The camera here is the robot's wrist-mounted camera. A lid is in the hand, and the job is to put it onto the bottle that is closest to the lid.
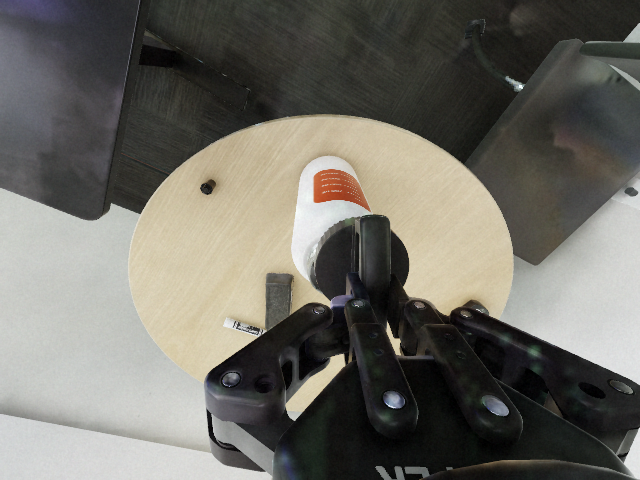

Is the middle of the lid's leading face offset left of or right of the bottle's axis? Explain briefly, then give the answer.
Leading end at [357, 258], bottle at [340, 273]
Gap along the axis ≈ 12.8 mm
Pushed straight on, it lands at [355, 250]
Its miss has a component of 18.7 px right
Scale that way ≈ 1.18 px/mm
Offset = 18.7 / 1.18 = 15.8 mm
Answer: Right
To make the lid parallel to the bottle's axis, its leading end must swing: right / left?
Right
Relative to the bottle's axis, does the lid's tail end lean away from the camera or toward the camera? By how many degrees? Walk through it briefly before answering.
Leading end at [357, 258]
50 mm back along its center line: [370, 288]
If it were straight, that would be at [368, 304]
The difference has a component of 13.9 px toward the camera
At about 1.2 px/mm, that's 13.9 / 1.2 = 11.6 mm
Its tail end leans asin(11.6 / 50) = 13° that way, so its leading end points away from the camera
Answer: Toward, 13 degrees
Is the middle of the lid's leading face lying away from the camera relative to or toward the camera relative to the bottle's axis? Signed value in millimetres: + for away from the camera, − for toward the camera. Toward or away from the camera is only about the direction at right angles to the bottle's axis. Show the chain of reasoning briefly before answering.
Leading end at [357, 258], bottle at [340, 273]
Gap along the axis ≈ 12.8 mm
Pushed straight on, it lands at [355, 250]
Its miss has a component of 21.0 px toward the camera
Scale that way ≈ 0.96 px/mm
Offset = 21.0 / 0.96 = 21.9 mm
Answer: -21.9
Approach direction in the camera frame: [-0.02, -0.51, 0.86]
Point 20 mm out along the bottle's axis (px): [342, 289]
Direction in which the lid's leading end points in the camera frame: [-0.02, -0.29, 0.96]
